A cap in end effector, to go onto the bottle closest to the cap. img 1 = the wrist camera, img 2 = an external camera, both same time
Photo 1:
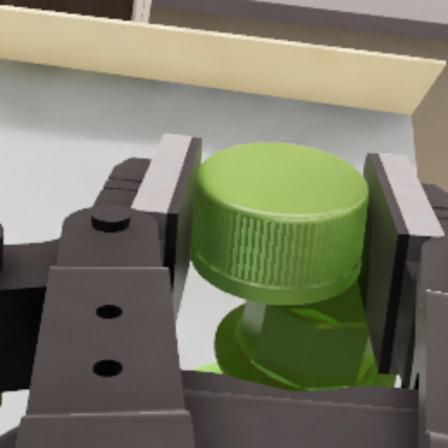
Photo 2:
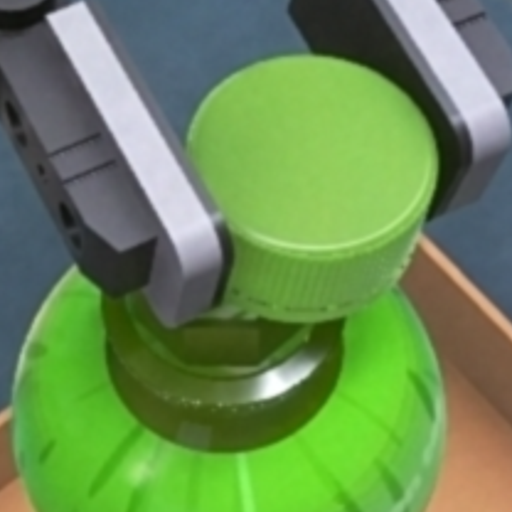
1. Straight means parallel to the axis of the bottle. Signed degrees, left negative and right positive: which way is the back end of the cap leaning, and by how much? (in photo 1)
-6°

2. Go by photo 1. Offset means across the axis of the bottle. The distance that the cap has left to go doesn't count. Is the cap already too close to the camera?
No

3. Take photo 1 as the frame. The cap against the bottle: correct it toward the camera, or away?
toward the camera
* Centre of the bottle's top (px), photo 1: (321, 287)
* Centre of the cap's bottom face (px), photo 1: (275, 255)
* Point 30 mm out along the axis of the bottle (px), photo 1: (359, 132)
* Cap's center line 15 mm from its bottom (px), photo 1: (282, 179)
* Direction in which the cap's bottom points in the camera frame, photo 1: [-0.08, 0.93, 0.35]
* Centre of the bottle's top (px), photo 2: (222, 248)
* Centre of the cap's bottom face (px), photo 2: (294, 219)
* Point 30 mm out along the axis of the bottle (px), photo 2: (222, 124)
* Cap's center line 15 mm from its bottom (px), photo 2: (310, 153)
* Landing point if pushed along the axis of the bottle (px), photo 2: (292, 231)
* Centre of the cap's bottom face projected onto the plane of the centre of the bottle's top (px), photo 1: (271, 272)

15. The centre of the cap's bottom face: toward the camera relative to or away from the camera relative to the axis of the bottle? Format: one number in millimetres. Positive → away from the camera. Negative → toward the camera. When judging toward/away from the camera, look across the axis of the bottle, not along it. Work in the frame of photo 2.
2.7

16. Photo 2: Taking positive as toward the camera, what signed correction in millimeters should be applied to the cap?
+2.7 mm
